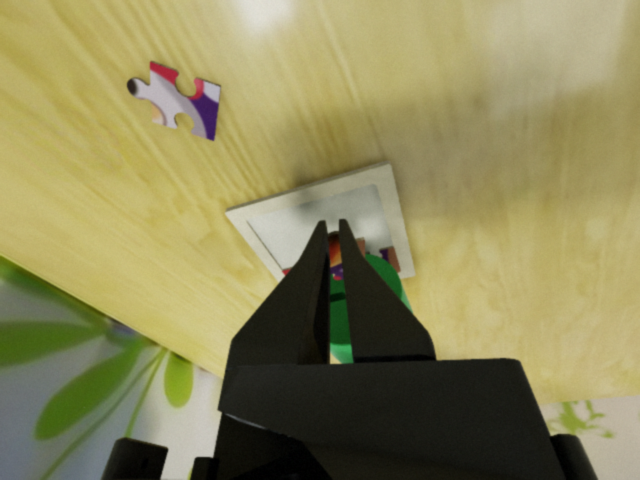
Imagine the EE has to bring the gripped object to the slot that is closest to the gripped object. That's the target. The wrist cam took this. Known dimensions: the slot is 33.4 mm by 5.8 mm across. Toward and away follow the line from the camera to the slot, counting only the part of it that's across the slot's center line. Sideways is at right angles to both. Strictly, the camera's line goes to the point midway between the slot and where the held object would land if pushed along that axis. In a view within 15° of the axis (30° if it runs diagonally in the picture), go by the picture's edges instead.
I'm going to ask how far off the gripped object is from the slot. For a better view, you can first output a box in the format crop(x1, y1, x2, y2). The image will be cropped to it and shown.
crop(270, 200, 410, 340)
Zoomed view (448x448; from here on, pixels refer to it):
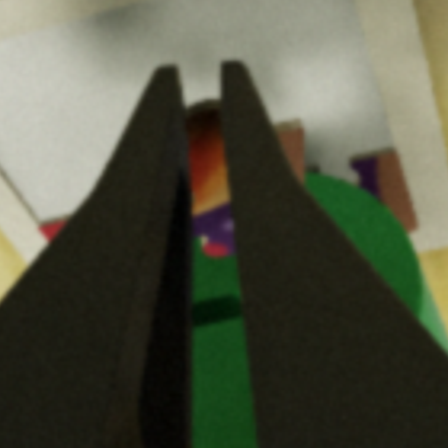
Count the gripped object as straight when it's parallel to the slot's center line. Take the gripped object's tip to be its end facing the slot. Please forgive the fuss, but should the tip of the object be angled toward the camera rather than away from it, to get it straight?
Yes
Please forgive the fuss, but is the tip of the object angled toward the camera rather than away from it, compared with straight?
No
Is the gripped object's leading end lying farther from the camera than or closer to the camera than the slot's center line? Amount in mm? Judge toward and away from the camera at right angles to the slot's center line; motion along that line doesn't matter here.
farther, 4.3 mm
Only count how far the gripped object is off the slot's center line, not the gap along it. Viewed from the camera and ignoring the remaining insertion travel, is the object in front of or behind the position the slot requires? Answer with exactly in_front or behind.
behind
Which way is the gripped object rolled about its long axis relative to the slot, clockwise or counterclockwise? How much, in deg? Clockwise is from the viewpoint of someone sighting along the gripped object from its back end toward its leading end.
counterclockwise, 8 degrees
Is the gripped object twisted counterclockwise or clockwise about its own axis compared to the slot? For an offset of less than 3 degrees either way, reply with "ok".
counterclockwise
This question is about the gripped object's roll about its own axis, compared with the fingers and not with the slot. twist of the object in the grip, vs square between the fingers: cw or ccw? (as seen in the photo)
ccw
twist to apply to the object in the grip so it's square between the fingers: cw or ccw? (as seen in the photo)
cw
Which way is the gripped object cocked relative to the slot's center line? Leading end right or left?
left
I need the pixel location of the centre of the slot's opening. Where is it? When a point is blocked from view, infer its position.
x=252, y=302
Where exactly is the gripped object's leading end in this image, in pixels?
x=228, y=251
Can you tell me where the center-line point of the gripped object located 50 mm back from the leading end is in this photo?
x=205, y=106
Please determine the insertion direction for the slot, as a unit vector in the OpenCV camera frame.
[0.39, 0.64, 0.66]
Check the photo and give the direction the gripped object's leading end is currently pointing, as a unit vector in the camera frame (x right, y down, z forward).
[0.13, 0.54, 0.83]
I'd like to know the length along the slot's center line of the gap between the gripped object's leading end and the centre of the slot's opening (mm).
11.6 mm
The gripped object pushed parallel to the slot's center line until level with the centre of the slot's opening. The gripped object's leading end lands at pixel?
x=249, y=283
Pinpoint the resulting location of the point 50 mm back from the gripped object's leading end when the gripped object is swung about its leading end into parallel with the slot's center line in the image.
x=119, y=76
